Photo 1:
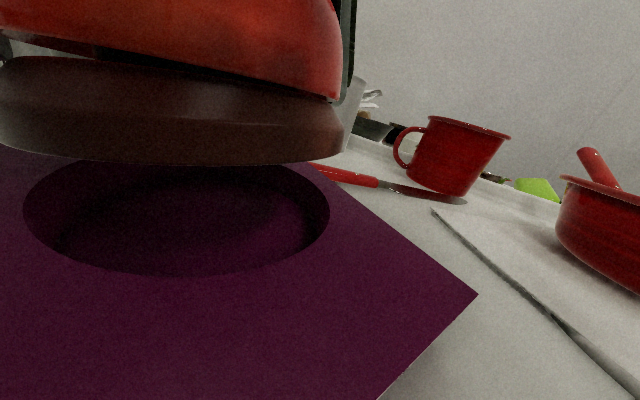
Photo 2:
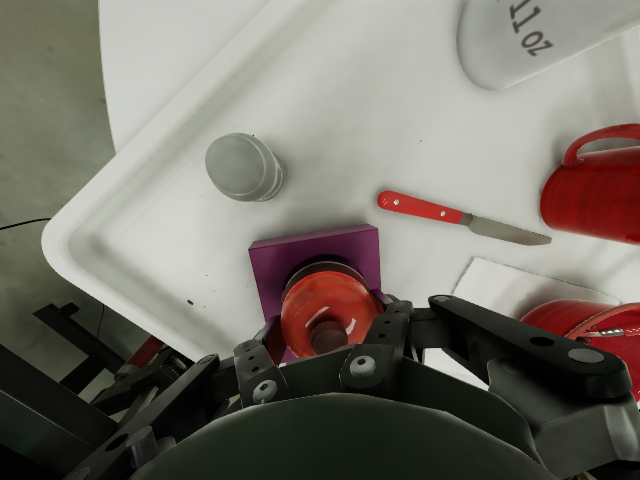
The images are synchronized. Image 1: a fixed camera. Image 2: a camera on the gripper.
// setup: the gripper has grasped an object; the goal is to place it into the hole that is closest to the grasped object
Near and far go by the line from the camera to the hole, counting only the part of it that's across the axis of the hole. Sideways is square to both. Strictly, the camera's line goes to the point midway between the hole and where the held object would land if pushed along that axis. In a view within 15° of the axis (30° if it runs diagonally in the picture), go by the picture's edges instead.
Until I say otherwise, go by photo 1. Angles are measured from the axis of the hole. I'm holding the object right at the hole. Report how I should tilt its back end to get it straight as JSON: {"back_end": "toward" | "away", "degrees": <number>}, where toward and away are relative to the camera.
{"back_end": "toward", "degrees": 7}
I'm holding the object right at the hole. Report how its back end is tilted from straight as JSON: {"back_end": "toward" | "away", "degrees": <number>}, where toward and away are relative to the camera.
{"back_end": "away", "degrees": 7}
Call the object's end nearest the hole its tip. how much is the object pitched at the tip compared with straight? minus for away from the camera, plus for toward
+7°
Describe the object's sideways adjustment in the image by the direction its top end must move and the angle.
Right, 8°
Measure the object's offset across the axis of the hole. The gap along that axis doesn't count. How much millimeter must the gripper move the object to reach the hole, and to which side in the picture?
1 mm to the right
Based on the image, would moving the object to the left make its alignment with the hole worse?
Yes
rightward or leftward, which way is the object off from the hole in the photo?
leftward
